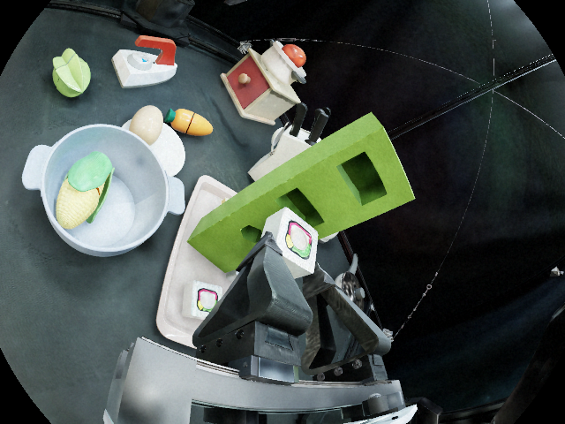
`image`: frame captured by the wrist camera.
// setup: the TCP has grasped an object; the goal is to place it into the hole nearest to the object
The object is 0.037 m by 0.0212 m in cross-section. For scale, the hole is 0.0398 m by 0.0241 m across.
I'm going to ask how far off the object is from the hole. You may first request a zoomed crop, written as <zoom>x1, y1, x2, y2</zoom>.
<zoom>230, 160, 360, 290</zoom>
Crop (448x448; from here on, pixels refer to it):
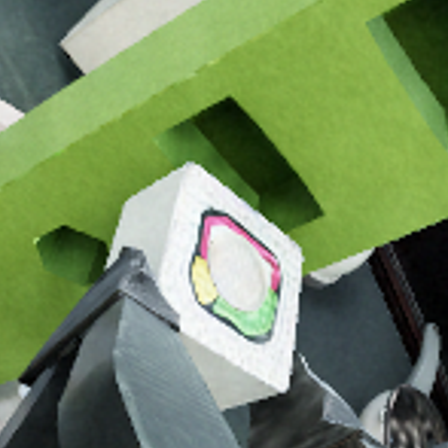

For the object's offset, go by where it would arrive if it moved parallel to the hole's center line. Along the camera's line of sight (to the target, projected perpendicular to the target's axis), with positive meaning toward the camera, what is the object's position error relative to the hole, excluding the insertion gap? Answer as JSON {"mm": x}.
{"mm": -3.0}

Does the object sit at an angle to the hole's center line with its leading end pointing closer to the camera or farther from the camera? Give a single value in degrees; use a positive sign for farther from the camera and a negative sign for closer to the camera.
-8

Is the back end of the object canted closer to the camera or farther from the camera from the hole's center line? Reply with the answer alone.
farther

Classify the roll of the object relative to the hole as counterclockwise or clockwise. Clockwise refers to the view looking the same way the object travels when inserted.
counterclockwise
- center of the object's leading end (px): (217, 222)
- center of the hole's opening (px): (241, 177)
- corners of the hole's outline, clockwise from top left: (149, 139), (233, 93), (329, 213), (247, 248)
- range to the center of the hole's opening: 17.5 cm
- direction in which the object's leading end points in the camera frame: [0.18, -0.73, 0.66]
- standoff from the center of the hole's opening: 13.5 mm
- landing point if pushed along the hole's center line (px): (225, 183)
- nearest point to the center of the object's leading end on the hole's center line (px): (234, 215)
